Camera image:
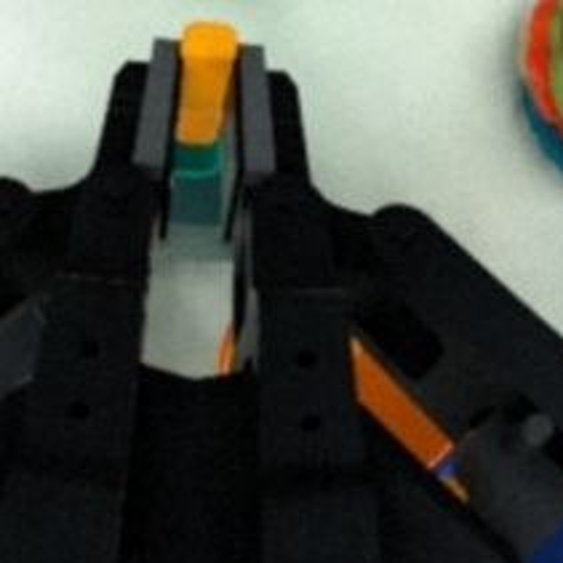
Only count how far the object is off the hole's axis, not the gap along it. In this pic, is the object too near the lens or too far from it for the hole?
Too near
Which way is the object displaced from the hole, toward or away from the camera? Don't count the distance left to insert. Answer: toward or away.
toward
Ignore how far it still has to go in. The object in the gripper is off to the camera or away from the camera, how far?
To the camera, 2.8 mm.
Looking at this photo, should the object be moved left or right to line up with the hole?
It should be moved left.
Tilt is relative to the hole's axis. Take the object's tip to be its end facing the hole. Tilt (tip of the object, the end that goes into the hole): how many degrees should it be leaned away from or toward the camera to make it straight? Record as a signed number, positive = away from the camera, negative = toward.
-9°
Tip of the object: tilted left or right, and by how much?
Left by 3°
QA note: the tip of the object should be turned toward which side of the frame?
Right
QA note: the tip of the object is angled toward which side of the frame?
Left
